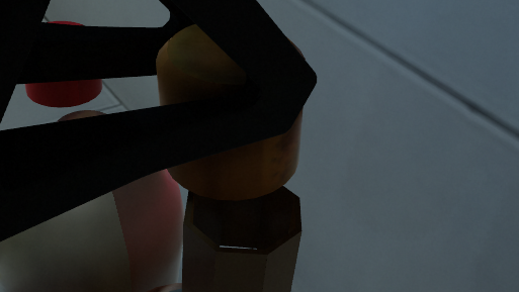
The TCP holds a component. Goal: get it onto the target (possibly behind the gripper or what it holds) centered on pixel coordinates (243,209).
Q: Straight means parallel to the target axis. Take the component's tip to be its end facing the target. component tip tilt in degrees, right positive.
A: 2.4
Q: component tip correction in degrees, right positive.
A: -2.4
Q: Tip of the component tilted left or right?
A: Right
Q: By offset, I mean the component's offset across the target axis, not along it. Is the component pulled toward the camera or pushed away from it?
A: pushed
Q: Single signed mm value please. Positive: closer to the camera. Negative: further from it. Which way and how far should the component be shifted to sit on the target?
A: 15.5
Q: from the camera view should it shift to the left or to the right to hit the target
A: to the right
